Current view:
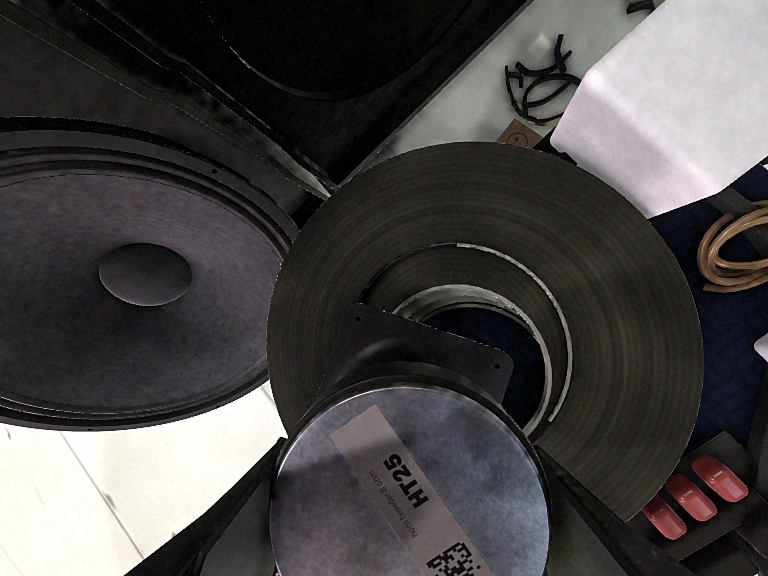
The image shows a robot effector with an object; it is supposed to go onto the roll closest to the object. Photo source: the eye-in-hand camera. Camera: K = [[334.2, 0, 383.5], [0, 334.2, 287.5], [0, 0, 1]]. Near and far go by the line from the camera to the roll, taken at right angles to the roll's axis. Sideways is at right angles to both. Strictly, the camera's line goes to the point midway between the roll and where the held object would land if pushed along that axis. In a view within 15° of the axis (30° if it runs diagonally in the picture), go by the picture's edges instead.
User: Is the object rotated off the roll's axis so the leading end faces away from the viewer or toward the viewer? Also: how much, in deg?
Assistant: 5° away
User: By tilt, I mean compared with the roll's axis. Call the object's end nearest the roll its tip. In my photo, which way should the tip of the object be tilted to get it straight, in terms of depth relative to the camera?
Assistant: Toward the camera
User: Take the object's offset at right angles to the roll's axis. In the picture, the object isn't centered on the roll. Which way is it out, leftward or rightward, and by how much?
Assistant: Leftward, 10.8 mm
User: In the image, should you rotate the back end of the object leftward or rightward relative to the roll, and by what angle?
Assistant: Leftward, 10°
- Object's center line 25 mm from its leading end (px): x=404, y=428
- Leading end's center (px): x=404, y=408
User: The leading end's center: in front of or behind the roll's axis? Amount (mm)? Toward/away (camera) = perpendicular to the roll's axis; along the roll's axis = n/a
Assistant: 34.4 mm behind
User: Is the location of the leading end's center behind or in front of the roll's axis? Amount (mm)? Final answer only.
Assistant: 34.4 mm behind
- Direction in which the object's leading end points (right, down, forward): [0.05, -0.01, 1.00]
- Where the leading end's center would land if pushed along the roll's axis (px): x=408, y=399
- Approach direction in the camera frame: [0.25, -0.01, 0.97]
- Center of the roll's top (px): x=450, y=353
